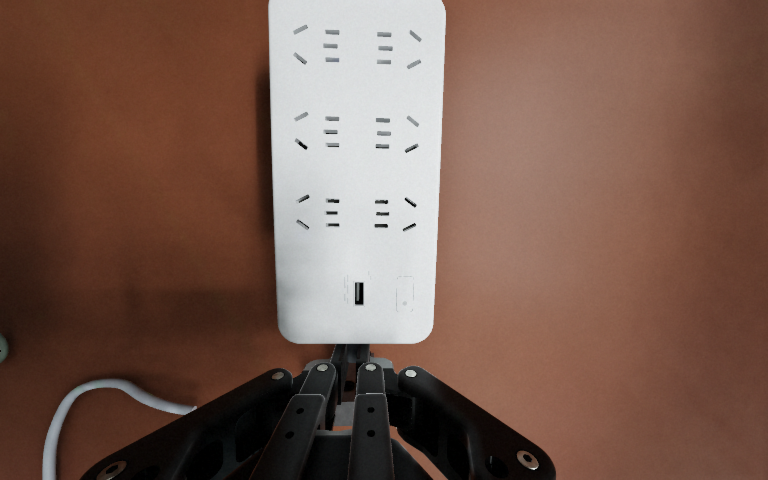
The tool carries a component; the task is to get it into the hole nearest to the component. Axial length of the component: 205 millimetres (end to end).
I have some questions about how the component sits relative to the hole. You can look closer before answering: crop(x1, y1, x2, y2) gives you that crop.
crop(280, 290, 400, 410)
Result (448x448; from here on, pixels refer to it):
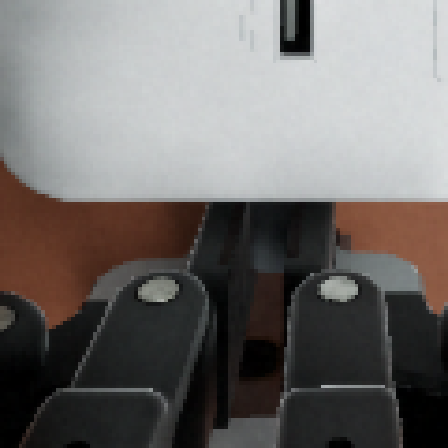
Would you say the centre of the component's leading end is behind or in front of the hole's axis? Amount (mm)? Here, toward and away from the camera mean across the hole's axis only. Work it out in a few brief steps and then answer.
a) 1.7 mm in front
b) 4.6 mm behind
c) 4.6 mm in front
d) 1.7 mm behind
Leading end at x=275, y=259, hole at x=248, y=358
Gap along the axis ≈ 21.3 mm
Pushed straight in, it lands at x=273, y=376
Its miss has a component of 19.3 px toward the viewer
Scale that way ≈ 4.22 px/mm
Offset = 19.3 / 4.22 = 4.6 mm
Final answer: c
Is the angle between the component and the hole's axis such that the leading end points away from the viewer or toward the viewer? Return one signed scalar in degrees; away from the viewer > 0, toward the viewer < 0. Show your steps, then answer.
If it were straight, the component would be seen about 57° from end-on
It's seen about 56° from end-on
Its rear end leans 57 - 56 = 1° toward the viewer, so its leading end points away from the viewer
Final answer: 1
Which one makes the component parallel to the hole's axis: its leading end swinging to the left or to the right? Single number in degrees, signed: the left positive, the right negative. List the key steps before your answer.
Leading end at x=275, y=259
30 mm back along its center line: x=276, y=89
If it were straight, that would be at x=279, y=88
The difference has a component of 3.1 px to the left
At about 6.08 px/mm, that's 3.1 / 6.08 = 0.5 mm
Its rear end leans asin(0.5 / 30) = 1° that way, so its leading end points to the right
Final answer: 1
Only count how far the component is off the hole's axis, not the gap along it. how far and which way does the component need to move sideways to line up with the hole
4.4 mm left
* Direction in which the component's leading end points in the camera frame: [-0.02, 0.99, 0.11]
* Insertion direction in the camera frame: [-0.03, 0.99, 0.10]
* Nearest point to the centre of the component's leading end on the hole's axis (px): x=250, y=244
